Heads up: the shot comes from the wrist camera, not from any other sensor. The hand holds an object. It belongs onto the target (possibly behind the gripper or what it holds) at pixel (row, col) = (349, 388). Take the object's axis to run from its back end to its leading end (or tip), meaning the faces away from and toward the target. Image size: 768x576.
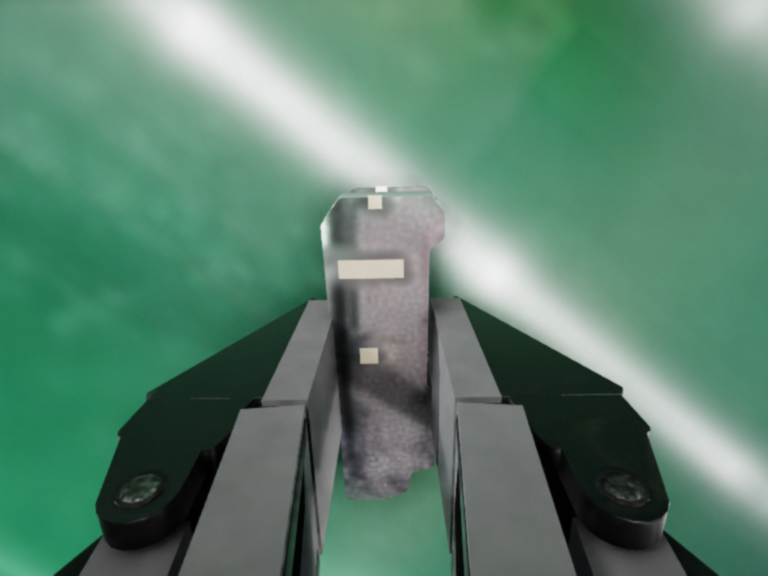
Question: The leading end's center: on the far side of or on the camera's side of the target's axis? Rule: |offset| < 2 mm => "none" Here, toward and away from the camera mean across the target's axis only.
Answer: none

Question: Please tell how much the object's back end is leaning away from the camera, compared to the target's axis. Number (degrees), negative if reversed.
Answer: 10

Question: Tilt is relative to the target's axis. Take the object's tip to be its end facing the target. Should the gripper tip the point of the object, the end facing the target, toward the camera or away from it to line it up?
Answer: Away from it

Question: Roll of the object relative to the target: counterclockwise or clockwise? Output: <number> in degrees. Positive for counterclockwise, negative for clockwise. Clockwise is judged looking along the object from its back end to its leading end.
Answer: 0

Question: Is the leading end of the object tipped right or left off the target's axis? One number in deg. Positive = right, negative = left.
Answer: 0

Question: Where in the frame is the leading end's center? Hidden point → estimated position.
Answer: (386, 362)

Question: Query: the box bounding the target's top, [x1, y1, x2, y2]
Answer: [335, 186, 438, 485]

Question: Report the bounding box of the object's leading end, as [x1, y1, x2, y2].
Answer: [323, 191, 442, 486]

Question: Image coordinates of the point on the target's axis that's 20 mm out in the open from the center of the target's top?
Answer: (388, 393)

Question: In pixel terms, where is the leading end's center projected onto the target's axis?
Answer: (388, 363)

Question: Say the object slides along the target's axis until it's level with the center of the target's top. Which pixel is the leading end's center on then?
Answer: (386, 349)
